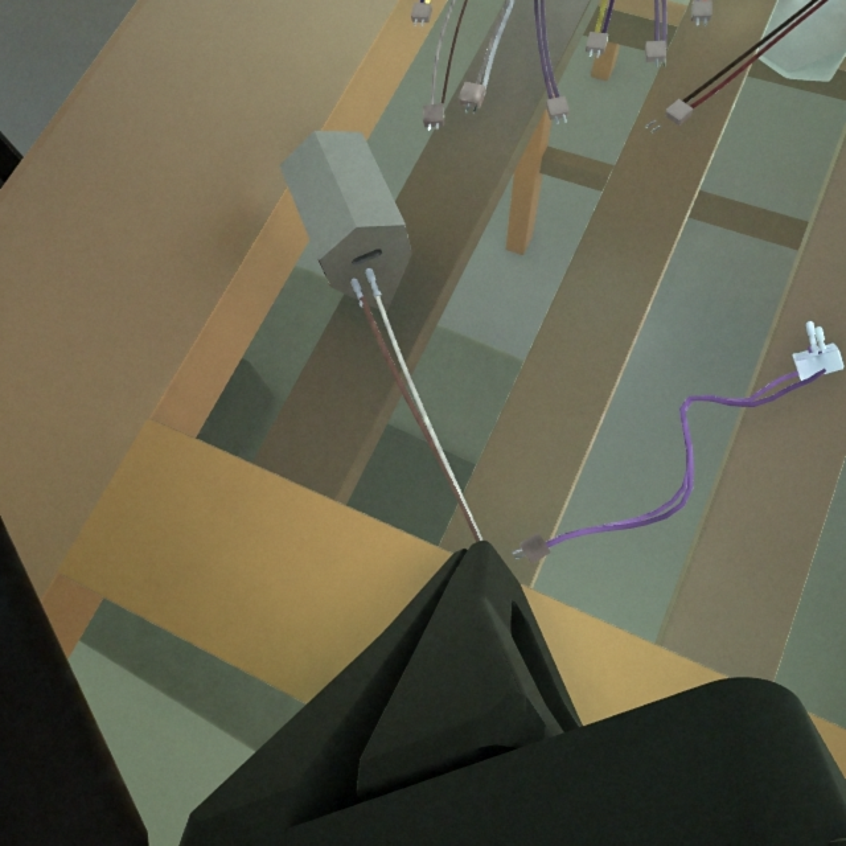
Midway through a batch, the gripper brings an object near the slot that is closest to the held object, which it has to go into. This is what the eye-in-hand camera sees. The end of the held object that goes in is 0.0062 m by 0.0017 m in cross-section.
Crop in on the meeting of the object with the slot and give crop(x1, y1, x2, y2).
crop(280, 210, 440, 370)
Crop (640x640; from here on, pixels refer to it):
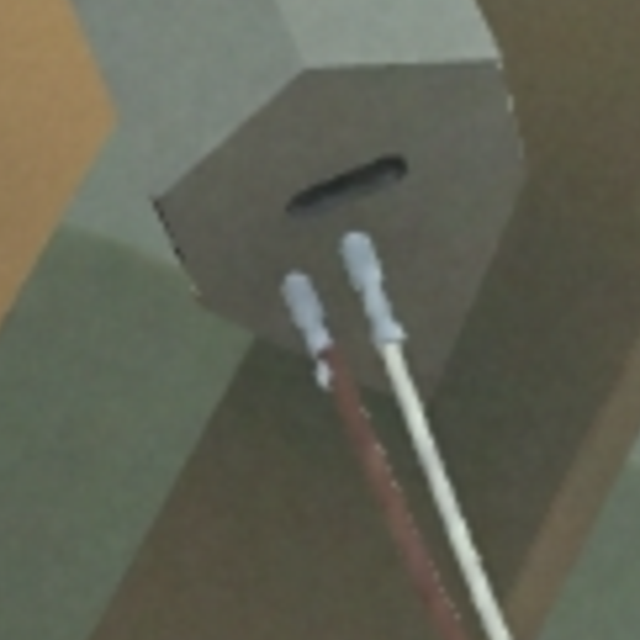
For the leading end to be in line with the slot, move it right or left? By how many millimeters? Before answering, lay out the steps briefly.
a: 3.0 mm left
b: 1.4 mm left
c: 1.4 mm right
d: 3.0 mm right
Leading end at [321, 255], slot at [347, 188]
Gap along the axis ≈ 3.5 mm
Pushed straight in, it lands at [300, 207]
Its miss has a component of 50.8 px left
Scale that way ≈ 17.08 px/mm
Offset = 50.8 / 17.08 = 3.0 mm
So: d
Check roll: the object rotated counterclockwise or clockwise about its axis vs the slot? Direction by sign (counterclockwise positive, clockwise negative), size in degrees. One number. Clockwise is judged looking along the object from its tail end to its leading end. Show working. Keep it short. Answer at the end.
Across its leading end, its midline runs from [283, 284] to [359, 225]
Matched to the slot, that would run from [271, 275] to [370, 235]
So it's rolled about 31° counterclockwise
So: +31
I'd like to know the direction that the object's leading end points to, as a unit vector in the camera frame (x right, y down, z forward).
[-0.37, -0.88, 0.29]
